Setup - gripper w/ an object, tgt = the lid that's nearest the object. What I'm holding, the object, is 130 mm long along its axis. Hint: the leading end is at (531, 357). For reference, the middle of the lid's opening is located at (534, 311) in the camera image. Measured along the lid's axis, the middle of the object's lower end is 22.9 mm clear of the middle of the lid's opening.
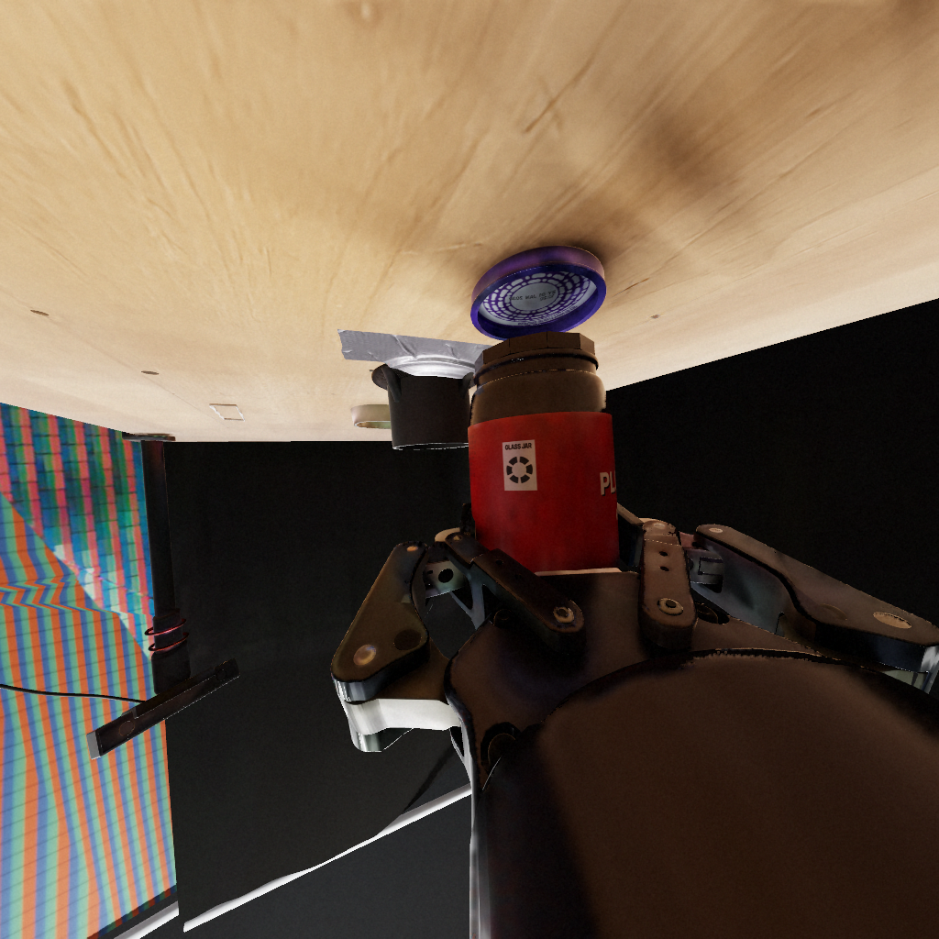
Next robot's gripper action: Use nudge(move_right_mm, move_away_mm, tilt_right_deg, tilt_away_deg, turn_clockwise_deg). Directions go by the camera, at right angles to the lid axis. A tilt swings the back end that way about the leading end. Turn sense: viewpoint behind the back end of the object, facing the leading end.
nudge(2.7, -0.2, 0, 0, 0)
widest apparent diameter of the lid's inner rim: 123 px
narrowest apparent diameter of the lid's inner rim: 62 px
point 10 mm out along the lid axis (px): (535, 331)
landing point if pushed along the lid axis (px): (529, 313)
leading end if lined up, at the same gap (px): (537, 356)
